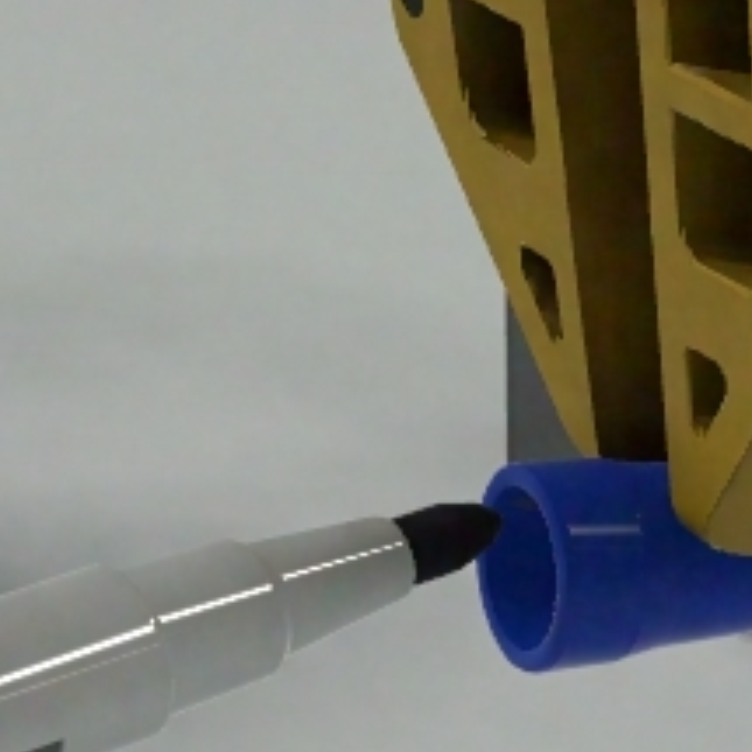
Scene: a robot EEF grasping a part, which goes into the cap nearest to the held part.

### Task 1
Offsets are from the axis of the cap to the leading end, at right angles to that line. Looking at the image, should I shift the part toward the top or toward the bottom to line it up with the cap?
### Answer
Shift it toward the bottom of the image.
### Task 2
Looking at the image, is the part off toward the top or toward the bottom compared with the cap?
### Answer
It's off toward the top of the image.
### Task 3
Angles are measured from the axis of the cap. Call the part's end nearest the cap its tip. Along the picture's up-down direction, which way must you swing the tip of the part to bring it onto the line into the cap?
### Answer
Downward
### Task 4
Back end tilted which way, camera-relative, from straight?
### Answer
Toward the camera.
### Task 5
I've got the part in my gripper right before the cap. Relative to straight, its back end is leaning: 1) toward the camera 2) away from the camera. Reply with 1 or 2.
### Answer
1
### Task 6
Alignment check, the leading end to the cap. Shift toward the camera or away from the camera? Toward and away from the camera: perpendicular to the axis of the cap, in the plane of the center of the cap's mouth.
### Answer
Away
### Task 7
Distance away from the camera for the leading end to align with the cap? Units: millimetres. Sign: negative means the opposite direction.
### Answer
+3.4
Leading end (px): x=498, y=519
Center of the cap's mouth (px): x=518, y=568
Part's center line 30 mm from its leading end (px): x=111, y=655
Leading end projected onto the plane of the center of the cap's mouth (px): x=535, y=515
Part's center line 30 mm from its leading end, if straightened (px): x=65, y=562
